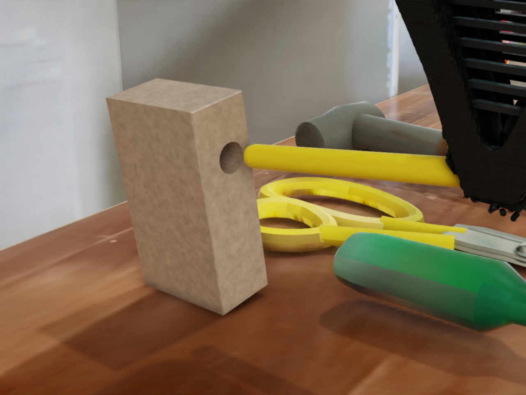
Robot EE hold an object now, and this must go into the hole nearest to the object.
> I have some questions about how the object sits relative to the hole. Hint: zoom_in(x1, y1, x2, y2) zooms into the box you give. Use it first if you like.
zoom_in(160, 60, 300, 200)
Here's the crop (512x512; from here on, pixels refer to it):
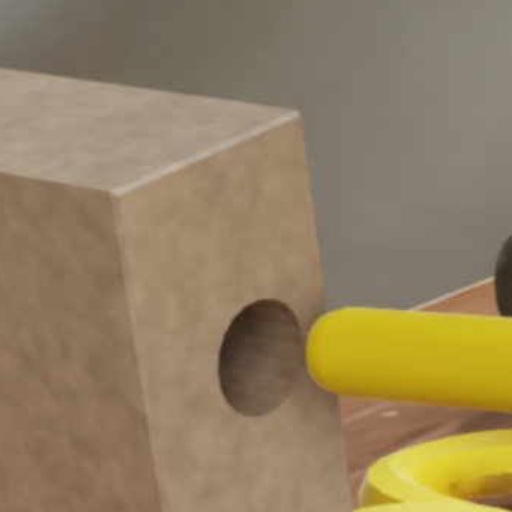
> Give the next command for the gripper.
Swing the object's back end 5° down in the image, pivoting on its leading end. Move the object 2 mm down in the image. Then guide it straight in.
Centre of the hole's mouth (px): (261, 358)
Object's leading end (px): (324, 350)
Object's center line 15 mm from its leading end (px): (454, 361)
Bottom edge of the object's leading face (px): (318, 390)
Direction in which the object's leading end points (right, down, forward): [-0.76, -0.10, 0.65]
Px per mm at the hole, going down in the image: 11.0
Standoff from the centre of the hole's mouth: 8 mm
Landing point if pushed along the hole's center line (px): (259, 336)
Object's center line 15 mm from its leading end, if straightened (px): (453, 377)
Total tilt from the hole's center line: 5°
